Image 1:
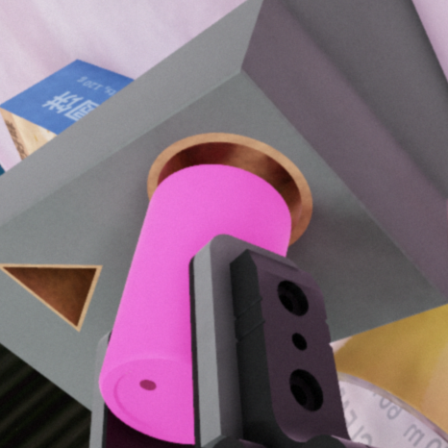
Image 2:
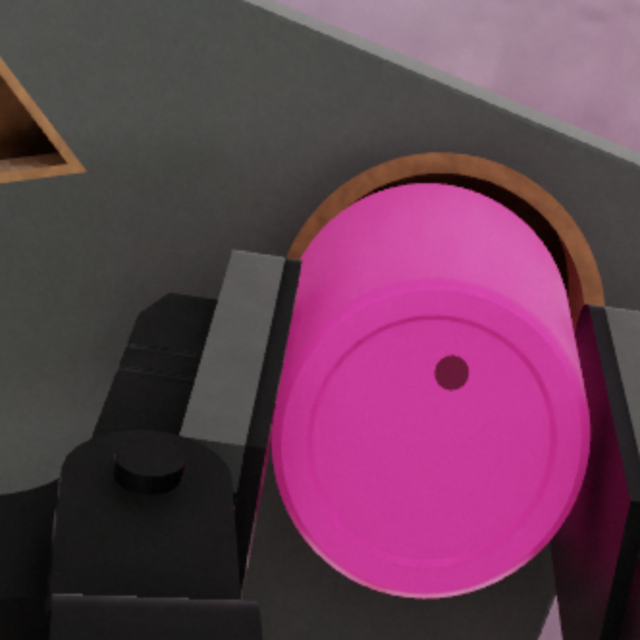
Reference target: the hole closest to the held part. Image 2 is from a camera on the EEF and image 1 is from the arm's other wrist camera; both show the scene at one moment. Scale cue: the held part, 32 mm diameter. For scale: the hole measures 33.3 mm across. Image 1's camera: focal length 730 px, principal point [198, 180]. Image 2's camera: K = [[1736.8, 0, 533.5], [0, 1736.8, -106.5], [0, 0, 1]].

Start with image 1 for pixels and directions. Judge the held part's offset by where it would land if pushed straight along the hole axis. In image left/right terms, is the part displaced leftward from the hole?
Yes
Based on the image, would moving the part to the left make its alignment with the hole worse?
Yes
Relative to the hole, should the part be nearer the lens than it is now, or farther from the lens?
Nearer
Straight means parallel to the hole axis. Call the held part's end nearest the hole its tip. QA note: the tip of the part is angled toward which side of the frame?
Left
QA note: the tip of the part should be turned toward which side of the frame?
Right
